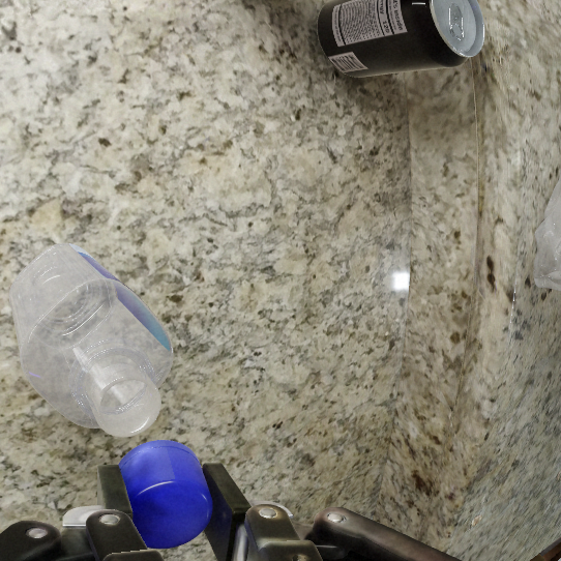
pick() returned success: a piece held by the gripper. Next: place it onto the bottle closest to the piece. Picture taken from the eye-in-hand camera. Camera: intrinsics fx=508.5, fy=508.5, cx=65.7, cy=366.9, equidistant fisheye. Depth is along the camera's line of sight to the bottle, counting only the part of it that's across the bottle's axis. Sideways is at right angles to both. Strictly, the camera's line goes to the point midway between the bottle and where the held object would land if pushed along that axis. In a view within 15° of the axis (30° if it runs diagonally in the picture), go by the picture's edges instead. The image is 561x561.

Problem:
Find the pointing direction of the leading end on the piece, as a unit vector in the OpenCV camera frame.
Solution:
[0.00, -0.41, 0.91]

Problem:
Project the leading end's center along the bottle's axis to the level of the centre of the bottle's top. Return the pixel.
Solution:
(142, 447)

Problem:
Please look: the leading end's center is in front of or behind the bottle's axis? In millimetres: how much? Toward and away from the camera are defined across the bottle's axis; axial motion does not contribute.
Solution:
Behind, 19 mm

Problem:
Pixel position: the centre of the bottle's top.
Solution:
(128, 407)

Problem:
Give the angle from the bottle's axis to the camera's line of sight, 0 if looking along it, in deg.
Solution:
31 degrees

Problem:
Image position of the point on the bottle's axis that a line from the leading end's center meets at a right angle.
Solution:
(143, 434)

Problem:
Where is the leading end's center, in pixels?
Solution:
(157, 476)

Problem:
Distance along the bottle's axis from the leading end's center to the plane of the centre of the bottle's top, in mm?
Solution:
20 mm

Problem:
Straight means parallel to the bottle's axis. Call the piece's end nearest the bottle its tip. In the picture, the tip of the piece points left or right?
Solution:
right
